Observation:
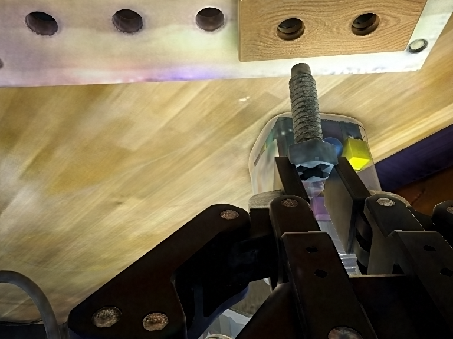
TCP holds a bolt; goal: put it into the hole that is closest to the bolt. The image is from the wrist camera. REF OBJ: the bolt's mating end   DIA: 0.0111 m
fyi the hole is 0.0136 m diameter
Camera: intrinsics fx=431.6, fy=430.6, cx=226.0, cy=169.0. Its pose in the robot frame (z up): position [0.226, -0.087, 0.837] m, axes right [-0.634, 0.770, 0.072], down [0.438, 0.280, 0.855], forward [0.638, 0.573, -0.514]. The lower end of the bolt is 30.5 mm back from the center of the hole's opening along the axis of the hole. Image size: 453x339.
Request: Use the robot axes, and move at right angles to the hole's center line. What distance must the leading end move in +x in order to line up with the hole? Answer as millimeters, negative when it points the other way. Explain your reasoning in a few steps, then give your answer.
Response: Move right ≈ -0.5 mm, along [-0.83, 0.56, 0.00]
Move away from the camera ≈ 5.3 mm, along [0.56, 0.83, 0.00]
x: -0.5 × -0.83 + 5.3 × 0.56 = 3.4 mm
Final answer: 3.4

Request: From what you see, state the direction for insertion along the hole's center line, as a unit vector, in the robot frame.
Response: [0.00, 0.00, -1.00]

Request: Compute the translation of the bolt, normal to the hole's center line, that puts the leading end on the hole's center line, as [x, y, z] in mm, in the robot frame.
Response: [3.4, 4.1, 0.0]

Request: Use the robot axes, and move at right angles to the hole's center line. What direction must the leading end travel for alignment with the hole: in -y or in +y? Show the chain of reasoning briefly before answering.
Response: Move right ≈ -0.5 mm, along [-0.83, 0.56, 0.00]
Move away from the camera ≈ 5.3 mm, along [0.56, 0.83, 0.00]
y: -0.5 × 0.56 + 5.3 × 0.83 = 4.1 mm
Final answer: +y

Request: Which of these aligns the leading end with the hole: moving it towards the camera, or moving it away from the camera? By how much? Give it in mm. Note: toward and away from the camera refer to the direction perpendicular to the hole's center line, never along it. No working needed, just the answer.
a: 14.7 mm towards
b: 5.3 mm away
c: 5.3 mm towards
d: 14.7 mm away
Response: b

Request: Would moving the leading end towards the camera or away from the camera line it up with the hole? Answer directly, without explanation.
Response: away

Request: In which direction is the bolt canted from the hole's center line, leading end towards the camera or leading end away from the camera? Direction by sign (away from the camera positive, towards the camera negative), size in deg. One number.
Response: -3

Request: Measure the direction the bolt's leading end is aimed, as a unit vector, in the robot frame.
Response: [-0.10, 0.00, -1.00]

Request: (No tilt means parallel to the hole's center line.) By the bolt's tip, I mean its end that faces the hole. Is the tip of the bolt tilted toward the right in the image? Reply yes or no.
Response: yes

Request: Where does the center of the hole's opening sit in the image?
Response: (290, 29)

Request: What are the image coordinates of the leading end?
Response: (300, 68)

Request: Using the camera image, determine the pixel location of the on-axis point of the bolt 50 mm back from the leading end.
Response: (311, 170)

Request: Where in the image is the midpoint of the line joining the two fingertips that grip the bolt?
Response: (308, 179)

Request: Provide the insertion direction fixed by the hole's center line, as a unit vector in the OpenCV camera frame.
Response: [-0.07, -0.85, 0.51]

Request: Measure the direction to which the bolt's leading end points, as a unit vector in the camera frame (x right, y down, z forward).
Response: [-0.01, -0.89, 0.45]

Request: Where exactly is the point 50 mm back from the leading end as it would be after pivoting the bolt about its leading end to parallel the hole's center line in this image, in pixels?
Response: (321, 165)

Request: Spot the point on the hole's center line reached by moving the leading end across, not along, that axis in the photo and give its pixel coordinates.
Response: (300, 76)

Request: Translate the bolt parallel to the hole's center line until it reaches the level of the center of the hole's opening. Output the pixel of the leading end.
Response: (290, 21)
